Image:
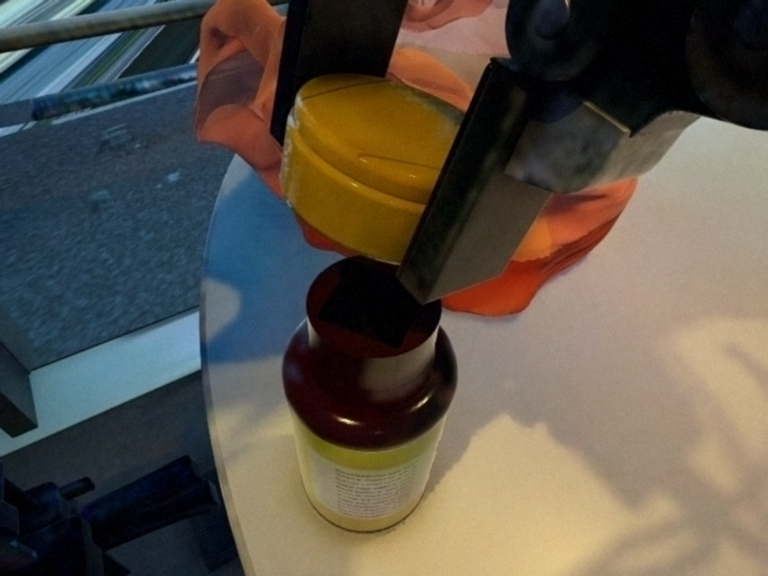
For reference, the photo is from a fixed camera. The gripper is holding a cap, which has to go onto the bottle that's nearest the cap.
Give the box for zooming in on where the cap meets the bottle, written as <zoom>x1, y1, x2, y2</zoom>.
<zoom>170, 0, 600, 430</zoom>
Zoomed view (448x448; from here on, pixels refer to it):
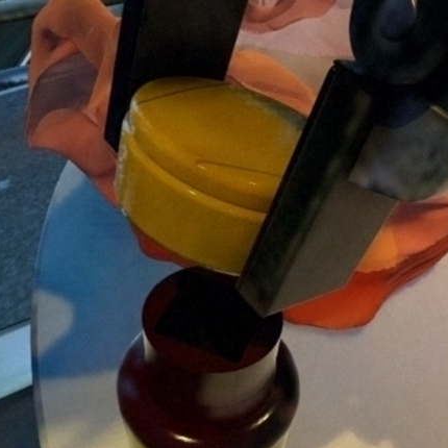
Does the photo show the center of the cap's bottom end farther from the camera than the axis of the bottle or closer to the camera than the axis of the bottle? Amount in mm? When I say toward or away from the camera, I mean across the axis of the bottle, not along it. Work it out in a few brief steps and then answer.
Bottom at [220, 206], bottle at [213, 313]
Gap along the axis ≈ 30.7 mm
Pushed straight on, it lands at [214, 311]
Its miss has a component of 2.0 px farther from the camera
Scale that way ≈ 3.27 px/mm
Offset = 2.0 / 3.27 = 0.6 mm
=> 0.6 mm farther
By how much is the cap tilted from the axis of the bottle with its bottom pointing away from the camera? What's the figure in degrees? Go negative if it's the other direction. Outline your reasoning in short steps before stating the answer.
Bottom at [220, 206]
10 mm back along its center line: [237, 159]
If it were straight, that would be at [223, 160]
The difference has a component of 3.7 px farther from the camera
At about 3.2 px/mm, that's 3.7 / 3.2 = 1.2 mm
Its top leans asin(1.2 / 10) = 7° that way, so its bottom points closer to the camera
=> -7
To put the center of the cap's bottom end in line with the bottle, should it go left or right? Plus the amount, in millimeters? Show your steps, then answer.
Bottom at [220, 206], bottle at [213, 313]
Gap along the axis ≈ 30.7 mm
Pushed straight on, it lands at [214, 311]
Its miss has a component of 1.1 px right
Scale that way ≈ 4.3 px/mm
Offset = 1.1 / 4.3 = 0.3 mm
=> 0.3 mm left
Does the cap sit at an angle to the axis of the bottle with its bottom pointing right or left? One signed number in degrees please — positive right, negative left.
-15
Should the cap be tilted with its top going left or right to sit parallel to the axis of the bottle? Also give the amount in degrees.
15° left
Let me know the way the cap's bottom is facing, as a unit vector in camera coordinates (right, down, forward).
[-0.30, 0.71, 0.63]
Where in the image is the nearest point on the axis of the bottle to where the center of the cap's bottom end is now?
[219, 208]
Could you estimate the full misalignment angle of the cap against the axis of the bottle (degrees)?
16
